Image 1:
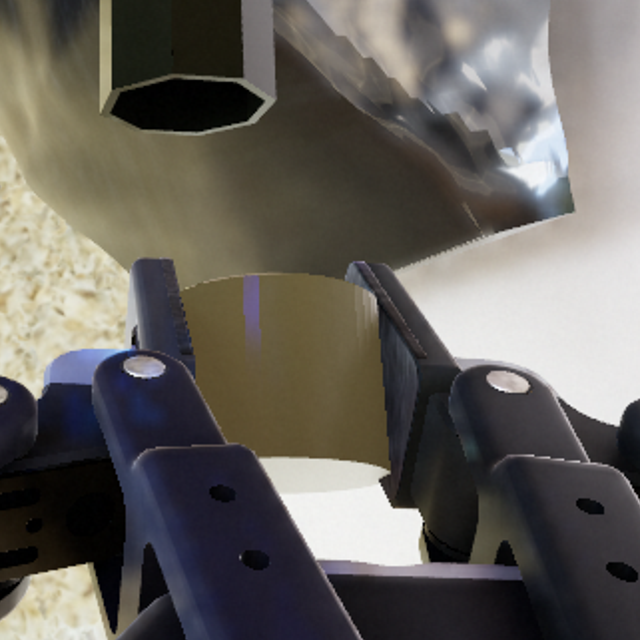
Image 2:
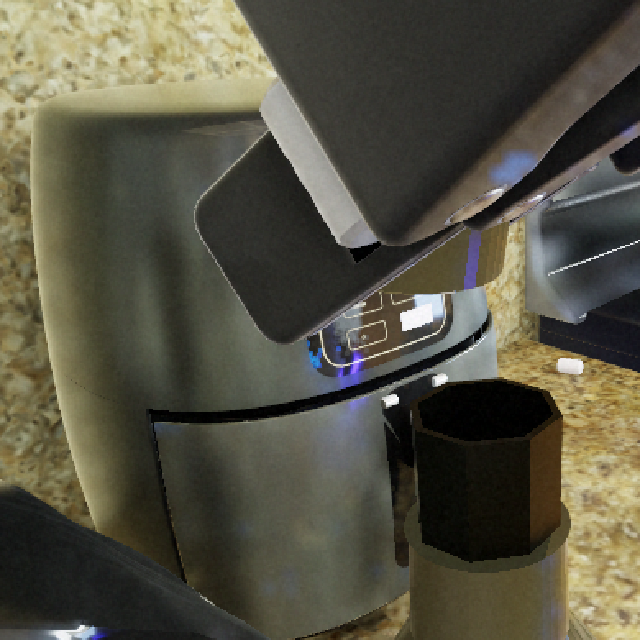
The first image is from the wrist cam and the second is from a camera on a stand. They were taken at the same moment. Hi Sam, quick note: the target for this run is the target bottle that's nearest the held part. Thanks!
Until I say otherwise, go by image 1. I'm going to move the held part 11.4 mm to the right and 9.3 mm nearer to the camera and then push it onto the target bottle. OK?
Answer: No. That move goes the wrong way. Swing the held part's back end 9° further from the camera, pivoting on its leading end. Shift the held part 11.4 mm to the left and 9.3 mm nearer to the camera. Then guide it straight on.
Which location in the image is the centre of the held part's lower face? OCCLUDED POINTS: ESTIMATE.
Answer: (268, 307)
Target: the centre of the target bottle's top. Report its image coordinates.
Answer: (186, 107)
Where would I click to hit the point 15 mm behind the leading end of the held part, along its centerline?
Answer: (272, 404)
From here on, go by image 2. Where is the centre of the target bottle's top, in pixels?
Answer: (484, 409)
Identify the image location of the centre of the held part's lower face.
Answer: (394, 254)
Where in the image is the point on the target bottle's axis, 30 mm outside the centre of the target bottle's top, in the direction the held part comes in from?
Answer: (479, 234)
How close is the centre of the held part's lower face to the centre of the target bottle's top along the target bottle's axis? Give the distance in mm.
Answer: 29.2 mm
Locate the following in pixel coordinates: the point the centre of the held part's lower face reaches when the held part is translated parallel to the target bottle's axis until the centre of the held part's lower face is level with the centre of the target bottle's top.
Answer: (407, 432)
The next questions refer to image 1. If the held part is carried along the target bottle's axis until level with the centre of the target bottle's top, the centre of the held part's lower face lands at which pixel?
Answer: (261, 124)
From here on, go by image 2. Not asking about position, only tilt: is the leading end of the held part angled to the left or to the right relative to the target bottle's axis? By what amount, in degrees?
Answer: 8° left
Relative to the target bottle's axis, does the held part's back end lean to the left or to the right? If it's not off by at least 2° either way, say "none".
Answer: right
